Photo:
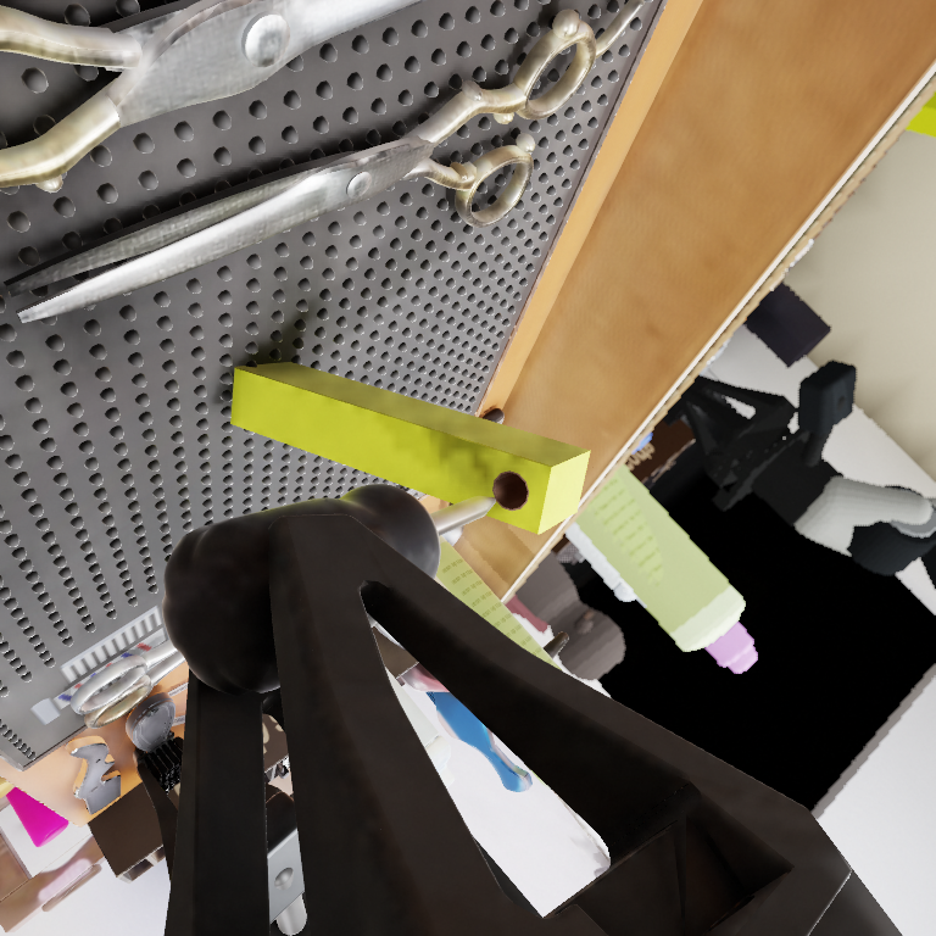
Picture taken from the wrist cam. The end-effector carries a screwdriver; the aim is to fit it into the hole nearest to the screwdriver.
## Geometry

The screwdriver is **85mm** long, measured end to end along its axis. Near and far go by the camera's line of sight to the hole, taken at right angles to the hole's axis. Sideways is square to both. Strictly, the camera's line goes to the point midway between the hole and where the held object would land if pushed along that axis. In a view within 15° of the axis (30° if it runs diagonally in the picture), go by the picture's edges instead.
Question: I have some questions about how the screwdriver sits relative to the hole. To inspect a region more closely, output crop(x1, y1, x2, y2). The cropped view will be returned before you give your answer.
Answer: crop(410, 440, 550, 580)
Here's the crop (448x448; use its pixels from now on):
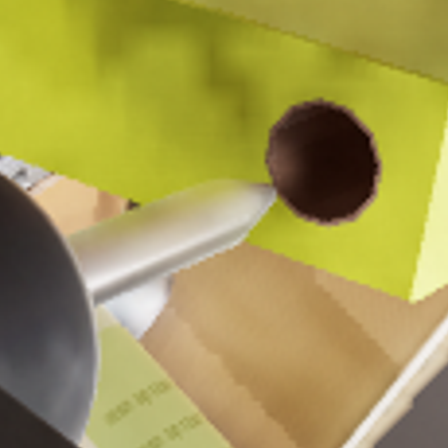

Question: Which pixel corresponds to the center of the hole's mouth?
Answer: (323, 163)

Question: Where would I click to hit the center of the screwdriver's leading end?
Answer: (268, 192)

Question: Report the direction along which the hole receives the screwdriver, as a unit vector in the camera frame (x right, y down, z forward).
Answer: [0.50, -0.18, 0.85]

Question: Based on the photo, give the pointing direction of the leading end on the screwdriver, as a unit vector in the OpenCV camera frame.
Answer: [0.49, -0.16, 0.86]

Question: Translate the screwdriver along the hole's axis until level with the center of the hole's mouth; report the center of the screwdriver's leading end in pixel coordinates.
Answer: (279, 187)

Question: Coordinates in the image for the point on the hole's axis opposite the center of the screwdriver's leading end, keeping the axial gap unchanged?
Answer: (312, 168)

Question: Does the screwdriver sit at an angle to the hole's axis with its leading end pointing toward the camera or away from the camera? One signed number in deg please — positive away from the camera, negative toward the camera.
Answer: 0.7

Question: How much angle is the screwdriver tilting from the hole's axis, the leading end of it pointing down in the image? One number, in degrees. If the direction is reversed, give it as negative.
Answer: 0.8

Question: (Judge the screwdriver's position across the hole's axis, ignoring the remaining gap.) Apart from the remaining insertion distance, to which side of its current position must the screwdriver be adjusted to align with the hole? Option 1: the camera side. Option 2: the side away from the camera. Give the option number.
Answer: 1

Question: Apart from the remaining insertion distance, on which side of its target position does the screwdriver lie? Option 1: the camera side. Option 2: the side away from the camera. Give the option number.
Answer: 2

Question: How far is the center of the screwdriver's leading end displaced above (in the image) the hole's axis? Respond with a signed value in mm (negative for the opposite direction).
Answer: -0.3
